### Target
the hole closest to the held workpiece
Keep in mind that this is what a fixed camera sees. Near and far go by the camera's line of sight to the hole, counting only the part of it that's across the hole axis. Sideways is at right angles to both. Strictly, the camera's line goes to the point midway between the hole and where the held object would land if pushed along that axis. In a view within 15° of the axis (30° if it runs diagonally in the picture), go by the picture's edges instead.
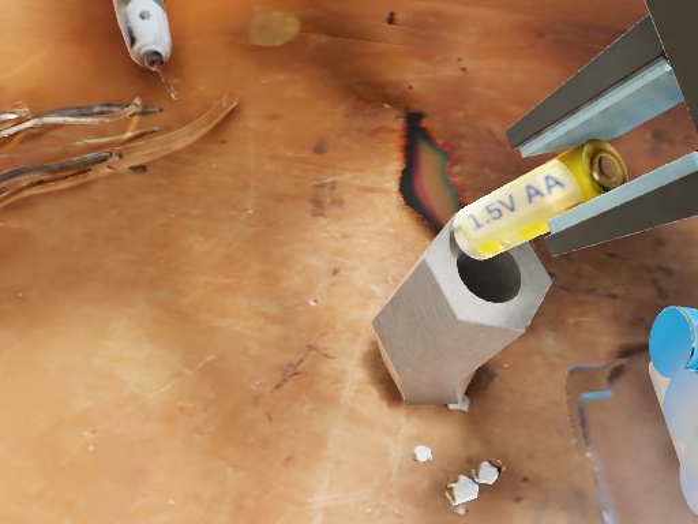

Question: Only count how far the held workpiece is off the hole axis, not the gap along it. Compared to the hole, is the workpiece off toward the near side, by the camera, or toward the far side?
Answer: Toward the far side, 1.6 mm.

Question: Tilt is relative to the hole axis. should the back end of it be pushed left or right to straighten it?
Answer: left

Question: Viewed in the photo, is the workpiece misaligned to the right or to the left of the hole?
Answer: Left
